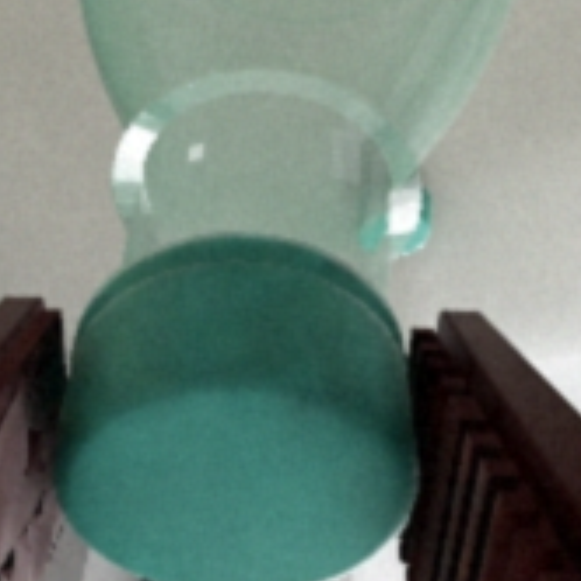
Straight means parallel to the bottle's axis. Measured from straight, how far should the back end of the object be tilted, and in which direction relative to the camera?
15°, away from the camera
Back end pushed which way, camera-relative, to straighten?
Away from the camera.
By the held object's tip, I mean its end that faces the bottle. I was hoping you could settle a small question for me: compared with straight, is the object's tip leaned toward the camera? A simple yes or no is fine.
No
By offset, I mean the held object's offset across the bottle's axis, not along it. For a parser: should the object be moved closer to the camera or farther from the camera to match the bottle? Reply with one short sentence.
It should be moved closer to the camera.
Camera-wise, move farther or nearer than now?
Nearer
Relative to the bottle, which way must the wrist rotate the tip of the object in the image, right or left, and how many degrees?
Right, 3 degrees
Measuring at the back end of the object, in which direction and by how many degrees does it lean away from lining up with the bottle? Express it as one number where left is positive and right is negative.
-3°
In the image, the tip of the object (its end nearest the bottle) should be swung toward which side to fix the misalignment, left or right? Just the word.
right
